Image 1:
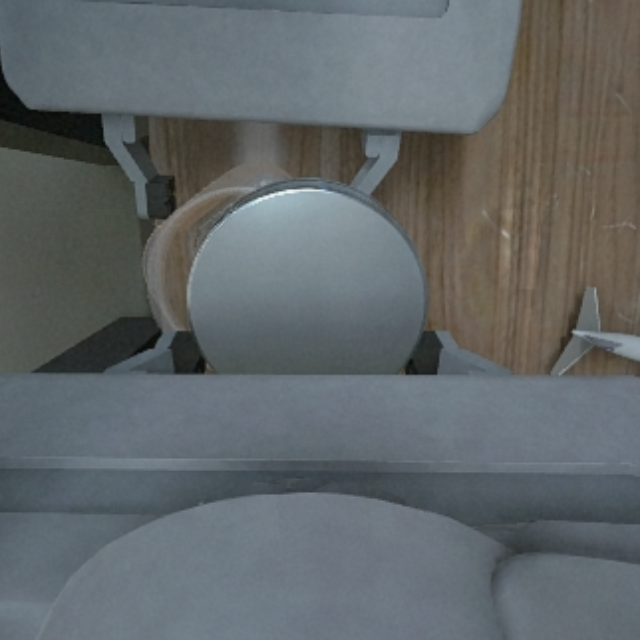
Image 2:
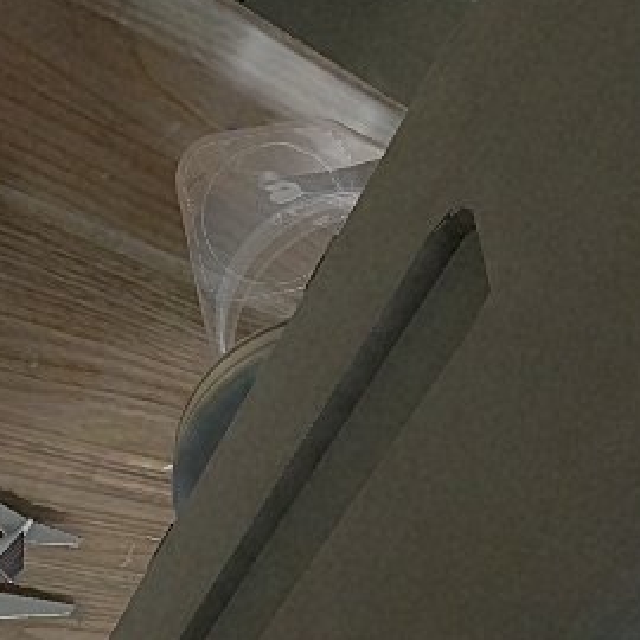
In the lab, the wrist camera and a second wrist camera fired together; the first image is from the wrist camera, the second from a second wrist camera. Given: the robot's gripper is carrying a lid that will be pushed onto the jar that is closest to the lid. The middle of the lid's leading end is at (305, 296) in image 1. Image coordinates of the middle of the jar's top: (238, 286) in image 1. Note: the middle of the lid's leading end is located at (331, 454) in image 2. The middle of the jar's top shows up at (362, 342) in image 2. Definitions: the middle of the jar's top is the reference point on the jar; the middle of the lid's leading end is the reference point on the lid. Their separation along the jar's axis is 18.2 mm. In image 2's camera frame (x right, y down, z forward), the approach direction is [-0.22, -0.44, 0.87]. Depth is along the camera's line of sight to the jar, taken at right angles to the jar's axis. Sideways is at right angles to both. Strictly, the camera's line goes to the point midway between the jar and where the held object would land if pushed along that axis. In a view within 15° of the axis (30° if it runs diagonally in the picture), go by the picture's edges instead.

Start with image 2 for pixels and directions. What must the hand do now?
Swing the lid's tail end 5° right and 8° away from the camera, pivoting on its leading end. Move the lid 22 mm right and 15 mm towards the camera. Then guide it straight on.
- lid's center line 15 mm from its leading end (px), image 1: (305, 311)
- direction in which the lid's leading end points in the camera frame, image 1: [0.05, -0.40, 0.92]
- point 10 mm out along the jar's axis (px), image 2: (373, 359)
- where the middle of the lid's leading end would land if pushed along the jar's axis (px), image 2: (314, 416)
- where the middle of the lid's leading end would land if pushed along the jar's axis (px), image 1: (305, 287)
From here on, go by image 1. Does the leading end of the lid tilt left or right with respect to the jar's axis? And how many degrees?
0°
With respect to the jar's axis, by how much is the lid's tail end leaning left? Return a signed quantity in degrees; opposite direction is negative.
0
